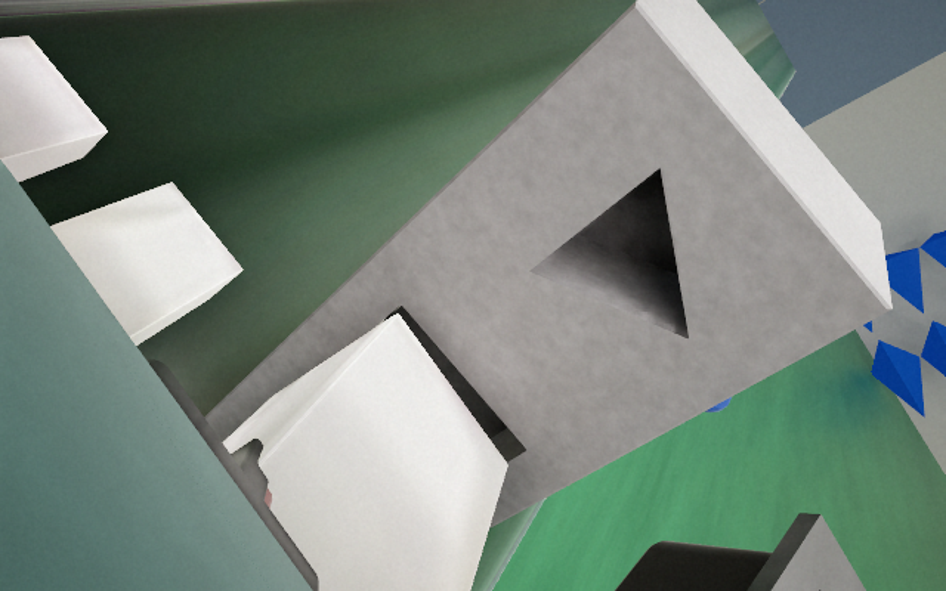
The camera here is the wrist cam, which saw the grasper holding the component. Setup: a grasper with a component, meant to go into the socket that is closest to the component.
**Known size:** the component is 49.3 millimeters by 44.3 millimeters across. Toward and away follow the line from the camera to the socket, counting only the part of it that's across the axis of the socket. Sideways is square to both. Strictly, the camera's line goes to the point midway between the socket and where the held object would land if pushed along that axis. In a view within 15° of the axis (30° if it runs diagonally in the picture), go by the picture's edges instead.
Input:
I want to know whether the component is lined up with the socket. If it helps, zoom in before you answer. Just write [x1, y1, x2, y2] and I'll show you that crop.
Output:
[160, 151, 600, 591]
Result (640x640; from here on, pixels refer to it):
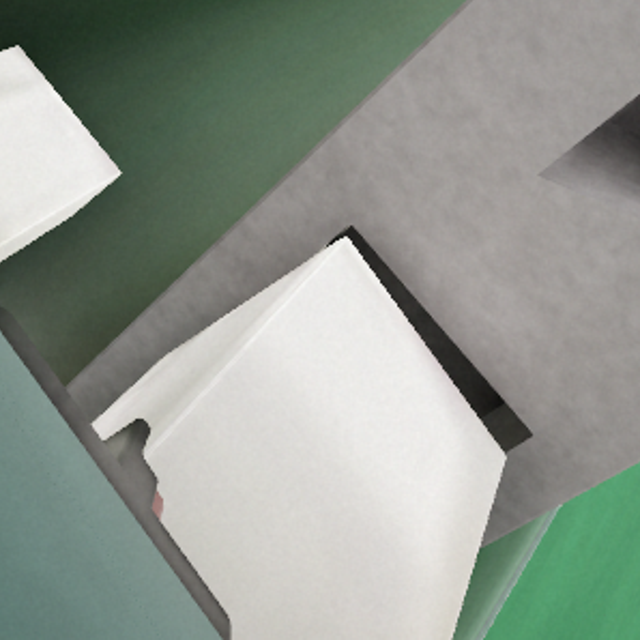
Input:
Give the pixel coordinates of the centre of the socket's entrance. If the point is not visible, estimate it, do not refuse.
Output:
[366, 385]
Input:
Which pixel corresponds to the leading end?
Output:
[332, 406]
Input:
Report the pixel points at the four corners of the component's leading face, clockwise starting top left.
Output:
[163, 357], [346, 235], [507, 458], [319, 561]
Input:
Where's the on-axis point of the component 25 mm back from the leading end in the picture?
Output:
[286, 475]
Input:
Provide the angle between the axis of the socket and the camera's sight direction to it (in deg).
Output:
43
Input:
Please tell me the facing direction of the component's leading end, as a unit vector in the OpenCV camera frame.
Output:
[0.19, -0.28, 0.94]
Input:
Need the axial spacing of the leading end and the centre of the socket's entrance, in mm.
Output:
10.1
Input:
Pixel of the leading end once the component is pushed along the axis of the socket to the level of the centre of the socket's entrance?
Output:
[358, 378]
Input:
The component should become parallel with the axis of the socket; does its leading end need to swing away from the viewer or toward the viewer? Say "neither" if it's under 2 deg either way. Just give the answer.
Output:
Toward
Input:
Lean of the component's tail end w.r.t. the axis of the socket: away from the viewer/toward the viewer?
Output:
Toward
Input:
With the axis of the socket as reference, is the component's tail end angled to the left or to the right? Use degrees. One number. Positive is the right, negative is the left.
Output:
5
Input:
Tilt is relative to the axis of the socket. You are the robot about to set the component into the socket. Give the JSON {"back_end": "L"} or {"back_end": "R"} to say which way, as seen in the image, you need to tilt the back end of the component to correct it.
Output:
{"back_end": "L"}
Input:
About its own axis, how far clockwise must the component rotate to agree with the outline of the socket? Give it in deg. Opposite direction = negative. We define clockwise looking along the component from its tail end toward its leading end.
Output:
-7
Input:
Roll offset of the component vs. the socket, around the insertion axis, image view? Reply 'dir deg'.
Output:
cw 7
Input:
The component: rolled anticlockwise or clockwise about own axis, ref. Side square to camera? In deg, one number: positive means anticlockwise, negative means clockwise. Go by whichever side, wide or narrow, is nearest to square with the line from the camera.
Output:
-23
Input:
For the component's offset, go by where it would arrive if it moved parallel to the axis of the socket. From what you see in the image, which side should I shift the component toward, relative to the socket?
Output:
The right
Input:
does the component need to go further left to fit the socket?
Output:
no
